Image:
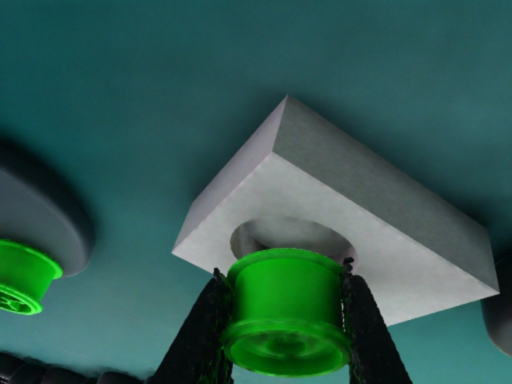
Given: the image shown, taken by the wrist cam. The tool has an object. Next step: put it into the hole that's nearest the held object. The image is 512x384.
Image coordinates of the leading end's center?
(287, 278)
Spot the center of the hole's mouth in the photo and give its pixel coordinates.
(292, 256)
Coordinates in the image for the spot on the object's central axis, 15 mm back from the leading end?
(286, 330)
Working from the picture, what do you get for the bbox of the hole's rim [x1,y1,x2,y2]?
[230, 215, 359, 288]
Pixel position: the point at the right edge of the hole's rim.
(357, 269)
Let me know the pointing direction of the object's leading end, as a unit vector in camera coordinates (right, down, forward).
[0.07, -0.73, 0.68]
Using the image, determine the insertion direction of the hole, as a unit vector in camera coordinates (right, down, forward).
[0.22, -0.74, 0.63]
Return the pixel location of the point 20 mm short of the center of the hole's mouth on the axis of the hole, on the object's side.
(280, 320)
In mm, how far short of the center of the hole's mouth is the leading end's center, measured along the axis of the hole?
7.8 mm
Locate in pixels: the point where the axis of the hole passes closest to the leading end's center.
(288, 279)
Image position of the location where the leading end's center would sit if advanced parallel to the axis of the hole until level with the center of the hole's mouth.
(291, 255)
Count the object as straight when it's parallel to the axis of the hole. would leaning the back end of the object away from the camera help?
yes
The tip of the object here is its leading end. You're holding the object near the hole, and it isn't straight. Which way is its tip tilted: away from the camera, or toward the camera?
away
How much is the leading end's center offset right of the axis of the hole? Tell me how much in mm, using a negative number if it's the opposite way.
-0.1
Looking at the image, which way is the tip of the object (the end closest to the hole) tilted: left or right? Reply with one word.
left
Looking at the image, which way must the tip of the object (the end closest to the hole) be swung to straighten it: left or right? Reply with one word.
right
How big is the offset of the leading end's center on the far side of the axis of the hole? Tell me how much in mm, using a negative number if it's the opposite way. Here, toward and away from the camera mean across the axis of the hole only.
-0.2
